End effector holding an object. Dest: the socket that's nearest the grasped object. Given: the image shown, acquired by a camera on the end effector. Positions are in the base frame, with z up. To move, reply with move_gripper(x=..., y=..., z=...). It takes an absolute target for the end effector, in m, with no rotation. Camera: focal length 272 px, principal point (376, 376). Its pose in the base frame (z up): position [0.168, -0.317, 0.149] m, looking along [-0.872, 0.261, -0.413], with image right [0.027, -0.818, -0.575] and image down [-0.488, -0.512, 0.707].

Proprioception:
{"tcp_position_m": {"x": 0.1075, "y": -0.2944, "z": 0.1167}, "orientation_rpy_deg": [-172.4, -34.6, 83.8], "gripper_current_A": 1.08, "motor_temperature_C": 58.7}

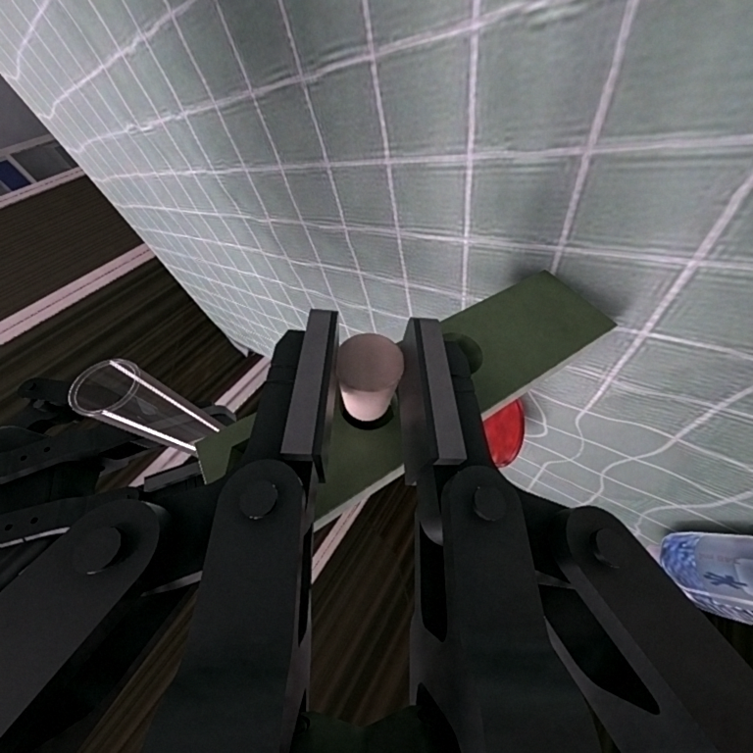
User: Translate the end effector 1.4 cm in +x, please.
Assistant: move_gripper(x=0.1215, y=-0.2944, z=0.1167)
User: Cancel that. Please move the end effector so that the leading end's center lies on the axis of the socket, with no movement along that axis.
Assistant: move_gripper(x=0.1075, y=-0.2938, z=0.1149)
